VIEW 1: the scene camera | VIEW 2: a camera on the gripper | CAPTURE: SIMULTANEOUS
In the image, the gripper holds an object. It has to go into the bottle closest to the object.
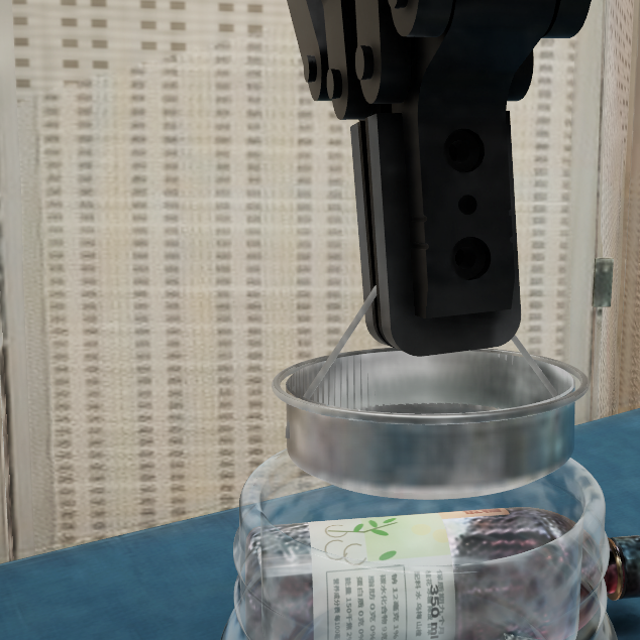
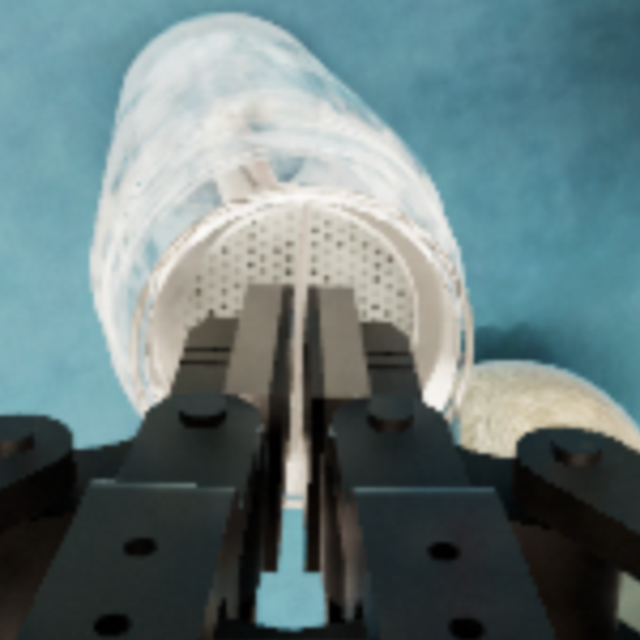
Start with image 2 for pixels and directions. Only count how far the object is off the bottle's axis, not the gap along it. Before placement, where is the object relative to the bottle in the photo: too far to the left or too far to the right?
It's too far to the right.

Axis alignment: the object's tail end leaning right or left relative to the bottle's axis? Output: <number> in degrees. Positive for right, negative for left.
-4

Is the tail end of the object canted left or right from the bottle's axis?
left

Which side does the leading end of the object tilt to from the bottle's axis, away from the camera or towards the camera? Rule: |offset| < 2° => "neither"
neither

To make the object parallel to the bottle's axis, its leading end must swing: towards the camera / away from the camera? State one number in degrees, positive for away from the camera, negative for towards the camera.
-2

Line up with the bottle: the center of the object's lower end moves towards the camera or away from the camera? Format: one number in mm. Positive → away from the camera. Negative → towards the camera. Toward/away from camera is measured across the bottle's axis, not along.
+1

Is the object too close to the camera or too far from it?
Too close
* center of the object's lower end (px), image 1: [431, 457]
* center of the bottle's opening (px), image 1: [423, 482]
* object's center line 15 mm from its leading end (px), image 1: [431, 367]
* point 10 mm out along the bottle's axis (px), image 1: [424, 424]
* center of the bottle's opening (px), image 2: [291, 315]
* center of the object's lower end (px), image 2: [299, 319]
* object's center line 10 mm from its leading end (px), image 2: [303, 342]
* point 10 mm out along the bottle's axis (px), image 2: [299, 337]
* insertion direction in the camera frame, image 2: [-0.17, -0.20, 0.97]
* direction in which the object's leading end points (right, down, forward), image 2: [-0.10, -0.19, 0.98]
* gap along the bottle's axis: 5 mm
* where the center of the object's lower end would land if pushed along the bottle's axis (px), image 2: [296, 309]
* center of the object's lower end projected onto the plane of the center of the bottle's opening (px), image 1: [430, 483]
